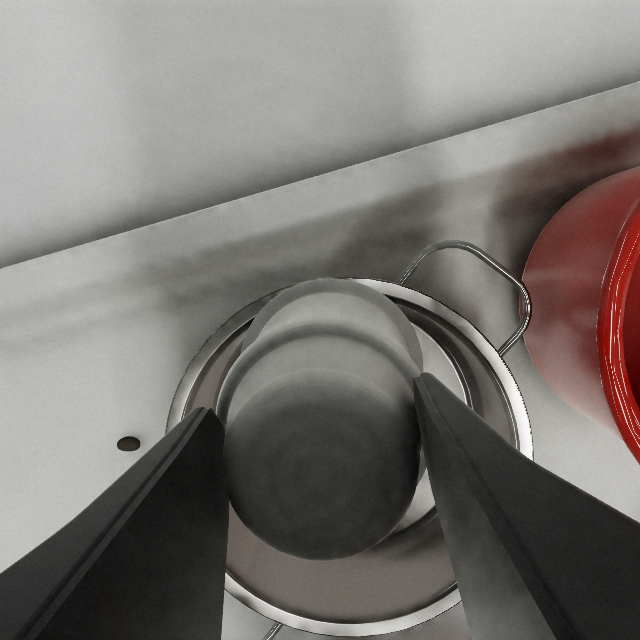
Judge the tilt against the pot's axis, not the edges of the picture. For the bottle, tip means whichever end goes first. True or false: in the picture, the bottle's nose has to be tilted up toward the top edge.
False
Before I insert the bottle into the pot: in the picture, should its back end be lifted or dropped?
Lifted
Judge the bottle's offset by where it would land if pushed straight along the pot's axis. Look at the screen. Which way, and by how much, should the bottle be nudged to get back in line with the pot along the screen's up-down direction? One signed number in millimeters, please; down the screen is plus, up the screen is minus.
+25.9 mm
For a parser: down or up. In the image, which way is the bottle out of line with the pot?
up
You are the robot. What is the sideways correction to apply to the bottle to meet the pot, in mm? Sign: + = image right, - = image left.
+3.9 mm
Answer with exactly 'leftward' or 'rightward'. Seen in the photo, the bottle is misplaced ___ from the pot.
leftward
